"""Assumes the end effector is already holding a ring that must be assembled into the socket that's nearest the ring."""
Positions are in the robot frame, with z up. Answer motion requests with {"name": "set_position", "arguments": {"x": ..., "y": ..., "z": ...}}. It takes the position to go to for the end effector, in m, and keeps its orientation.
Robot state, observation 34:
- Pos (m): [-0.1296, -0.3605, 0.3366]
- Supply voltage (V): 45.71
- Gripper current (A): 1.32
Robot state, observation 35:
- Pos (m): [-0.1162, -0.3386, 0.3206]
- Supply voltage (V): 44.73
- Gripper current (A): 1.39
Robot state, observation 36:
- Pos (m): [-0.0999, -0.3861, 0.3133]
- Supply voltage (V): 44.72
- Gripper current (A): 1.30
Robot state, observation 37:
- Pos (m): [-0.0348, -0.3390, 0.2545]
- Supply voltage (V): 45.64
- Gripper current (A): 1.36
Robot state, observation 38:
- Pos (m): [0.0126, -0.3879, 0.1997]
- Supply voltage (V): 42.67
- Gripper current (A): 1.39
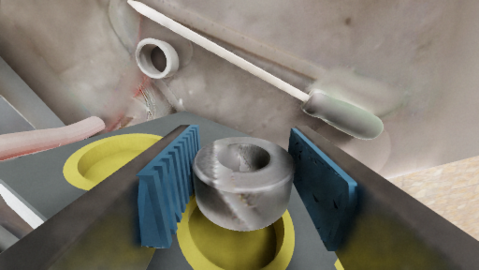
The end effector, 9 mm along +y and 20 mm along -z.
{"name": "set_position", "arguments": {"x": 0.0126, "y": -0.3789, "z": 0.1797}}
